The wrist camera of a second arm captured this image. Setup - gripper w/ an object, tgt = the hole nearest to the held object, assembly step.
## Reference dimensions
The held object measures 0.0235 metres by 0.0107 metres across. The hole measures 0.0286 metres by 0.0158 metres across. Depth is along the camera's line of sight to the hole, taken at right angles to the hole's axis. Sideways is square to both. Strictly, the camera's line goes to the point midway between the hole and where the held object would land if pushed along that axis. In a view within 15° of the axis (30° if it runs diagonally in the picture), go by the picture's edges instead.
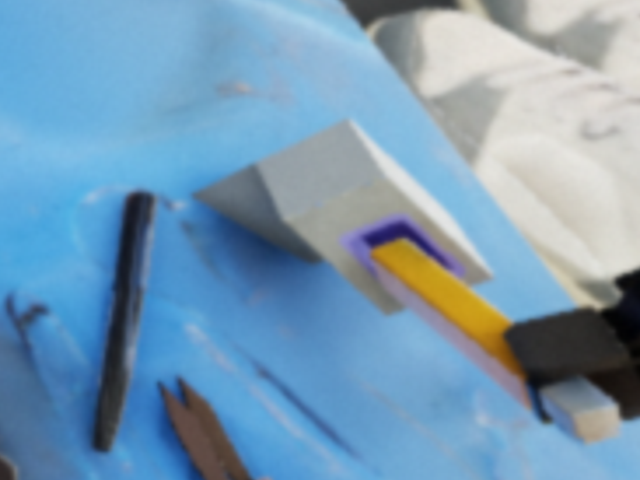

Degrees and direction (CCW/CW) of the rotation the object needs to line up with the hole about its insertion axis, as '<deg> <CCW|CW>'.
13 CCW

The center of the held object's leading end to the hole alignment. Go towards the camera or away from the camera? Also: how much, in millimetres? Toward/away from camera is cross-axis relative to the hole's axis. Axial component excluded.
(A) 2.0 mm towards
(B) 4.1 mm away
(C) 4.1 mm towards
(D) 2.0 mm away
B

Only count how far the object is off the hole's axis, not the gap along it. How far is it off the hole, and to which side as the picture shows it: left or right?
2.8 mm to the left
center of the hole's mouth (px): [401, 255]

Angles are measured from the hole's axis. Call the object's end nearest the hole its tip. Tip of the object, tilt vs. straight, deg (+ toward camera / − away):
18°
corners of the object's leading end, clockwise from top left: [366, 249], [403, 235], [416, 271], [379, 285]

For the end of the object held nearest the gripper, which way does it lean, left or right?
right

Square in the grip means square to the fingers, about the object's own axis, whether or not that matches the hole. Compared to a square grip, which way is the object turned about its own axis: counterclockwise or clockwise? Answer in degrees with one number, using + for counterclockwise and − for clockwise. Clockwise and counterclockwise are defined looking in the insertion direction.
-8
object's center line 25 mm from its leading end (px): [446, 306]
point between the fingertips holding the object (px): [530, 378]
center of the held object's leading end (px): [391, 260]
